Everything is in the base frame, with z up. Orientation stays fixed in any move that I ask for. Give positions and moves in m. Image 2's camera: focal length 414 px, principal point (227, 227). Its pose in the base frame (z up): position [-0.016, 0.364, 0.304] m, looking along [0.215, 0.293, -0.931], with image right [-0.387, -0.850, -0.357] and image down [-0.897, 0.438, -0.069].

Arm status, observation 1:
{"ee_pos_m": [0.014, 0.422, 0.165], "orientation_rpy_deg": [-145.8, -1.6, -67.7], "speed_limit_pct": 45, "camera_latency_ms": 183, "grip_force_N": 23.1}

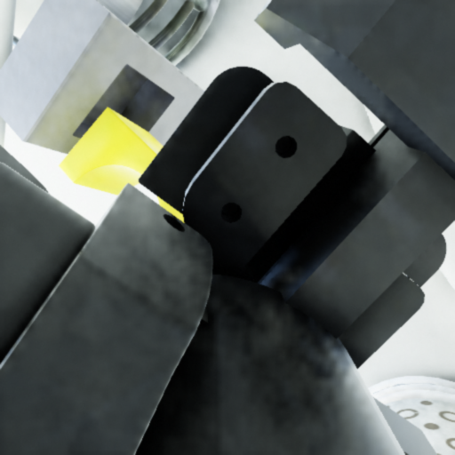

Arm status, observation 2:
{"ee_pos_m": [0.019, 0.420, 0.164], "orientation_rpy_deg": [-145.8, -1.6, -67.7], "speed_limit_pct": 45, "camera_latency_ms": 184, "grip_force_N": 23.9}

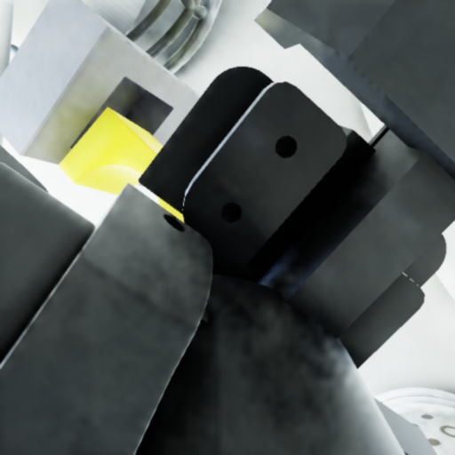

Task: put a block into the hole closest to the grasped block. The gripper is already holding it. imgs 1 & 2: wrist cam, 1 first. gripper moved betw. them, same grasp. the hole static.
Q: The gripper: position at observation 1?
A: [0.014, 0.422, 0.165]
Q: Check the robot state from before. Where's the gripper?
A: [0.019, 0.420, 0.164]
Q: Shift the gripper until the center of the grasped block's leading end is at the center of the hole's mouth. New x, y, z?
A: [0.024, 0.410, 0.161]
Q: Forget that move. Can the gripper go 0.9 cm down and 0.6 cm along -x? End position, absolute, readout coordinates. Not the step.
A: [0.013, 0.420, 0.155]
